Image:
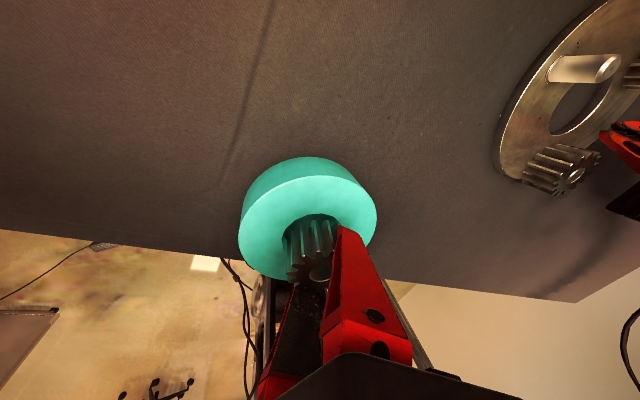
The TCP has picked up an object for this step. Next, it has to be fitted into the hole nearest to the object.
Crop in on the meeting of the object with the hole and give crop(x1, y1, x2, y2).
crop(240, 170, 380, 310)
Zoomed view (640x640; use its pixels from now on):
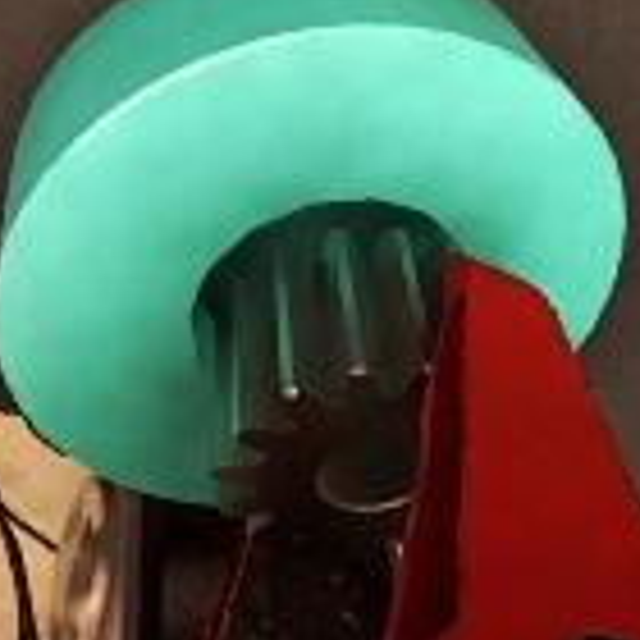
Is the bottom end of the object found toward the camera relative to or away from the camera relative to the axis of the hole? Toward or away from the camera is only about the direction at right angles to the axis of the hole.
away
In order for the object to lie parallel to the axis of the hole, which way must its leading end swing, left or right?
left
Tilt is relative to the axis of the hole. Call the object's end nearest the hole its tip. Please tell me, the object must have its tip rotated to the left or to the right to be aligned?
To the left.
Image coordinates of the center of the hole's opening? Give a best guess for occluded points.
[333, 312]
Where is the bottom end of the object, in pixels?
[353, 328]
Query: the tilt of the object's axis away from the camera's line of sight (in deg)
48.6 degrees
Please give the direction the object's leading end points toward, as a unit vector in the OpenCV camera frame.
[-0.13, -0.58, 0.81]
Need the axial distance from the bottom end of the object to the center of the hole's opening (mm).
2 mm
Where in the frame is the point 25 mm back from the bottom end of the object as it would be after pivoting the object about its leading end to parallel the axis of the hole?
[397, 467]
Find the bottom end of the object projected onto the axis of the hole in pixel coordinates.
[337, 324]
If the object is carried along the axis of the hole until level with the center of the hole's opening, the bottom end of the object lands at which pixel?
[350, 317]
